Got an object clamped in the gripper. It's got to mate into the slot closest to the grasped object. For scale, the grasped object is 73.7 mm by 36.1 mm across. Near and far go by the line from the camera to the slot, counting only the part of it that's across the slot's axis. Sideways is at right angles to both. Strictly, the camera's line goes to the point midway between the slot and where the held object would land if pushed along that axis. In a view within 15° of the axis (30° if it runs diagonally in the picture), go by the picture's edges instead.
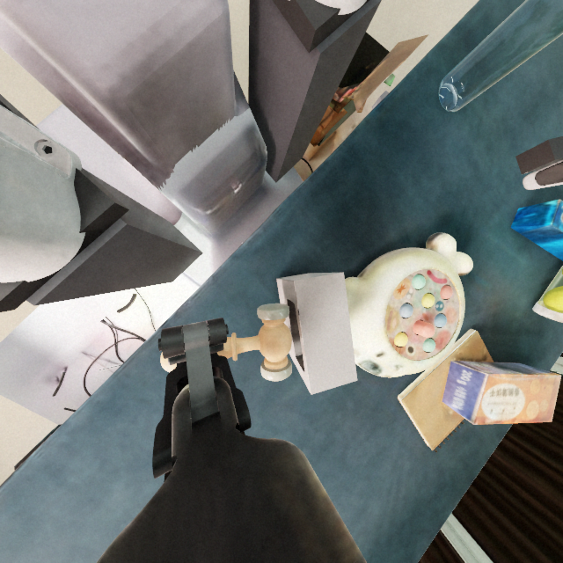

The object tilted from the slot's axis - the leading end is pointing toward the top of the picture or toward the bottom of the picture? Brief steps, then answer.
Leading end at (290, 337)
50 mm back along its center line: (244, 344)
If it were straight, that would be at (244, 347)
The difference has a component of 3.3 px toward the top of the picture
At about 1.03 px/mm, that's 3.3 / 1.03 = 3.2 mm
Its tail end leans asin(3.2 / 50) = 4° that way, so its leading end points toward the bottom of the picture
So: Down
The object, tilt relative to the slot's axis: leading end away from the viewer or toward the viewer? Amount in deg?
Away, 6°
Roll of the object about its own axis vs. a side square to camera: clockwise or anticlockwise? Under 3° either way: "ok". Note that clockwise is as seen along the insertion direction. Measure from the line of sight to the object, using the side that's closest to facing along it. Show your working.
Across its leading end, its midline runs from (289, 306) to (292, 367)
Square to the camera, that would run from (285, 306) to (296, 371)
So it's rolled about 23° clockwise
So: Clockwise
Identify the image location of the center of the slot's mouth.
(295, 333)
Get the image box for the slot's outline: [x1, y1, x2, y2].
[286, 298, 305, 375]
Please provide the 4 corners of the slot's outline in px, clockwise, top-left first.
(286, 298), (294, 303), (305, 375), (295, 357)
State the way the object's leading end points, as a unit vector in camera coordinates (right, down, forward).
[0.96, -0.07, 0.27]
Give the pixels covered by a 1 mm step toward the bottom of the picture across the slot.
0.9
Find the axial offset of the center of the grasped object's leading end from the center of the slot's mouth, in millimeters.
5.9 mm
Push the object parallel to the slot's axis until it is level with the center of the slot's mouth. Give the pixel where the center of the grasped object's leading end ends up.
(296, 335)
